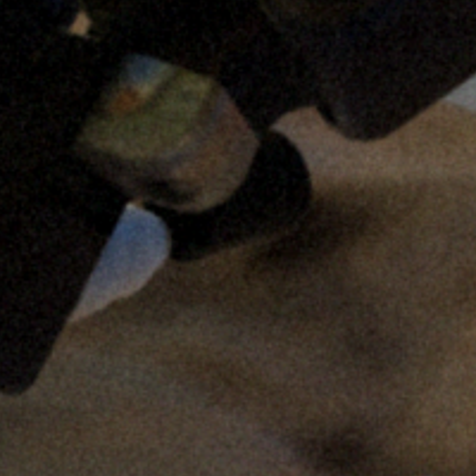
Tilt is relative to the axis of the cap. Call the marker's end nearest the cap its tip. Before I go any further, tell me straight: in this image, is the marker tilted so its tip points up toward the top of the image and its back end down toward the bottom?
No
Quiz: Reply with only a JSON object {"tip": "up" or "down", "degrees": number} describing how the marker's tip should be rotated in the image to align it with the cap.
{"tip": "up", "degrees": 4}
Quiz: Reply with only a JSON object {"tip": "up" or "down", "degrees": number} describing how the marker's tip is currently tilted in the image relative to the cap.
{"tip": "down", "degrees": 4}
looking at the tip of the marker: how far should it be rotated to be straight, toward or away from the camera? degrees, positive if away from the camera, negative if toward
-18°
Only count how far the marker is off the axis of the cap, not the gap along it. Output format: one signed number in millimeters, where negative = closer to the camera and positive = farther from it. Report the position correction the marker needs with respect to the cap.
-2
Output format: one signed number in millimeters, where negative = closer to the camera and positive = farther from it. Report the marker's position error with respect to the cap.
2
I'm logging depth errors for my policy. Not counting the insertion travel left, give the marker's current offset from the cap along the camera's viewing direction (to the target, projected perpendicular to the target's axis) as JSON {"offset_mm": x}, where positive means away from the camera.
{"offset_mm": 2}
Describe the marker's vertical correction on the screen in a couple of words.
Move it up
